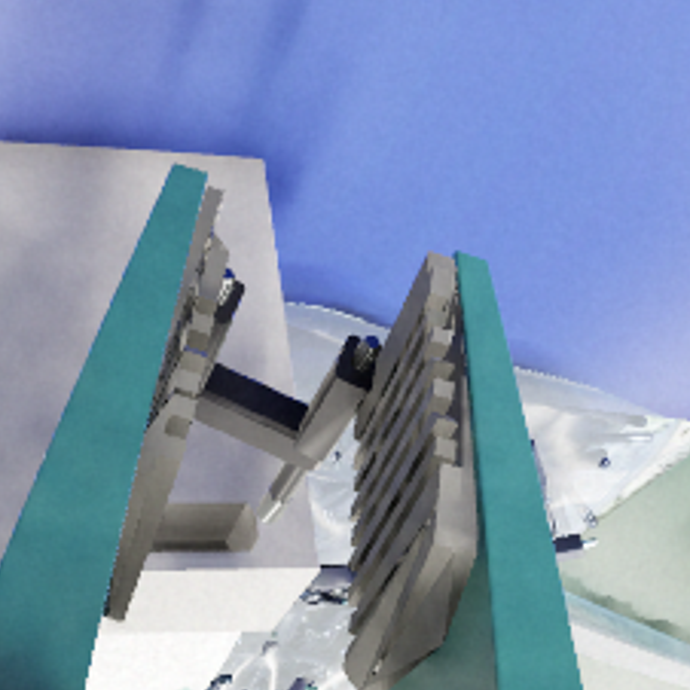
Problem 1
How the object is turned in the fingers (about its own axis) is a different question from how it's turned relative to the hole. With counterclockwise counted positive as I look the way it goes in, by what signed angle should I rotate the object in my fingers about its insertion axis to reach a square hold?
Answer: 11°
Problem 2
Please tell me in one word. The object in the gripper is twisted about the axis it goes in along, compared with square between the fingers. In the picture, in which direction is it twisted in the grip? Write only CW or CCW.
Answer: CW
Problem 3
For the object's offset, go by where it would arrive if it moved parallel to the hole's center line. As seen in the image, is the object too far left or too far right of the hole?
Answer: Too far right
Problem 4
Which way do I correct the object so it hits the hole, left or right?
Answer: left
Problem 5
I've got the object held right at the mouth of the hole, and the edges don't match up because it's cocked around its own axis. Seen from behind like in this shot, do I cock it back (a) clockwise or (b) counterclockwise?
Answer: b
